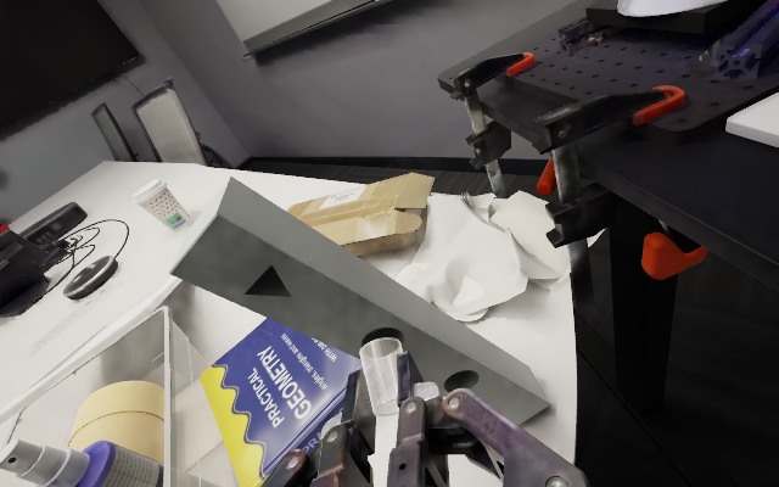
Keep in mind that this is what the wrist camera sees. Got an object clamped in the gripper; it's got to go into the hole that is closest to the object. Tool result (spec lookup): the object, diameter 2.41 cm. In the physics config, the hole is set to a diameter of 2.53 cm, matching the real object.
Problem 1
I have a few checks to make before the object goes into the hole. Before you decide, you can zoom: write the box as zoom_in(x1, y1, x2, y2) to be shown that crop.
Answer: zoom_in(290, 290, 430, 430)
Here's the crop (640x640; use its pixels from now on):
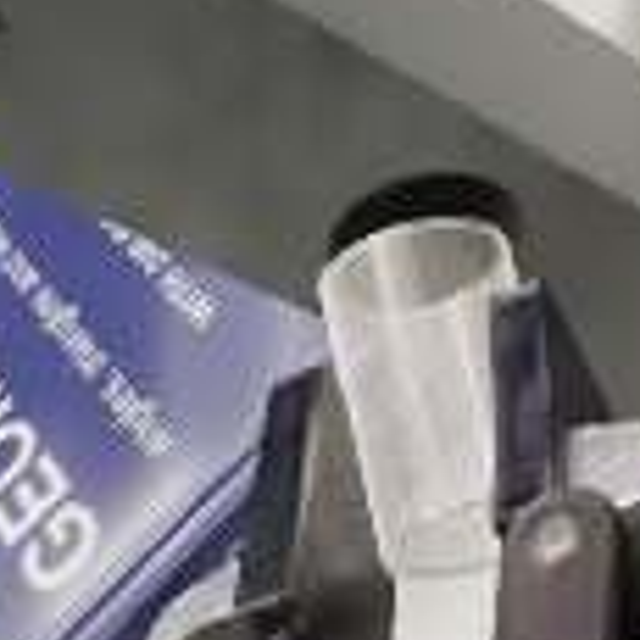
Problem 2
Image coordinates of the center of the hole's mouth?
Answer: (426, 241)
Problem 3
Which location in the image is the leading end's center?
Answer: (414, 267)
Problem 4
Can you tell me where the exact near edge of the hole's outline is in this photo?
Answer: (413, 175)
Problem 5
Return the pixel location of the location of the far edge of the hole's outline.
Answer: (439, 303)
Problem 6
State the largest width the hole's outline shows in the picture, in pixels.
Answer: 200 px
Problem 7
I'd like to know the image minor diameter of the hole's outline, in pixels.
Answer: 129 px
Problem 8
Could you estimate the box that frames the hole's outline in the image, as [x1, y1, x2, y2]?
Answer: [327, 172, 524, 307]
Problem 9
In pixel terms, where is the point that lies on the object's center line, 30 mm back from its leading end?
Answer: (470, 508)
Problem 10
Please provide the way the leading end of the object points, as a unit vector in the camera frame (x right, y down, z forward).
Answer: [-0.23, -0.72, 0.66]
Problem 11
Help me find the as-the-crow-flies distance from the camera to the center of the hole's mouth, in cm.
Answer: 21.9 cm
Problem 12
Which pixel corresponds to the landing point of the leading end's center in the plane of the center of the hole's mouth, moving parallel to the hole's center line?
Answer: (410, 246)
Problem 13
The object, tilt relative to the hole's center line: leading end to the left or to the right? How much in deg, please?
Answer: left, 1 degree
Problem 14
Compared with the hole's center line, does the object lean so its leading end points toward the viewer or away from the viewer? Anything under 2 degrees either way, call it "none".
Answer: toward
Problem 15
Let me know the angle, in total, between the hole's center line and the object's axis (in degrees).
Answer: 12 degrees
